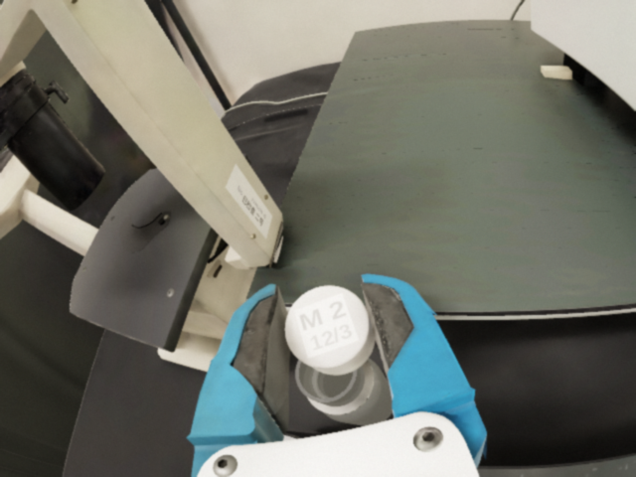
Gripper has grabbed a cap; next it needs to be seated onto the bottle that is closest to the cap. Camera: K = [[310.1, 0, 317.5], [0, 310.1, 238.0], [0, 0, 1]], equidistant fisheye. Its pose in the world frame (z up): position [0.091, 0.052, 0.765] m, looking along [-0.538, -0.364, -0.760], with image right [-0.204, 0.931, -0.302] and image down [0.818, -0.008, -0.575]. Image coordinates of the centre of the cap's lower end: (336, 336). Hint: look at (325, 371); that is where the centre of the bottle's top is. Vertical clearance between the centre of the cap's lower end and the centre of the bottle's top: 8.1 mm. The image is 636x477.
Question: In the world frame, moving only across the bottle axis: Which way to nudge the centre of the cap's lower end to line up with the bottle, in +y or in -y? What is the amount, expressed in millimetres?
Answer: -y, 5 mm

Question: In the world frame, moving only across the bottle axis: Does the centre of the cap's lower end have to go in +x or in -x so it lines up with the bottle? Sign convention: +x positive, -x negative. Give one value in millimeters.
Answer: 18

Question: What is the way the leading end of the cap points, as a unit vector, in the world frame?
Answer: [-0.10, -0.09, -0.99]

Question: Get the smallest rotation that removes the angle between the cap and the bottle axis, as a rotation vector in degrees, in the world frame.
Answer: [5, -6, 0]

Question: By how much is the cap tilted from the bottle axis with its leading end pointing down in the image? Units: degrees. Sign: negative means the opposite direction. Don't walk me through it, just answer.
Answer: -7

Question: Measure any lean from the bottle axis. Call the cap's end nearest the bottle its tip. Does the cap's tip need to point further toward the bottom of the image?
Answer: Yes

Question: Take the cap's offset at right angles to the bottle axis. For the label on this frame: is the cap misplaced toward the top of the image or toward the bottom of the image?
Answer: Top

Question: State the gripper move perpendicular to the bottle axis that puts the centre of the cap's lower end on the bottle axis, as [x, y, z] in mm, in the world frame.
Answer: [18.1, -5.0, 0.0]

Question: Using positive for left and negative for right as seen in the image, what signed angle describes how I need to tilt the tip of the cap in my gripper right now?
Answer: -3°

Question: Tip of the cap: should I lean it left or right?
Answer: Right.
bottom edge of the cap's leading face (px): (338, 375)
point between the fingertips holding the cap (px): (325, 296)
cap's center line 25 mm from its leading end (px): (326, 326)
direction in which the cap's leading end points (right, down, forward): [0.24, 0.48, 0.84]
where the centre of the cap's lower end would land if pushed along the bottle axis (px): (340, 341)
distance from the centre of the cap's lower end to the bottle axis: 19 mm
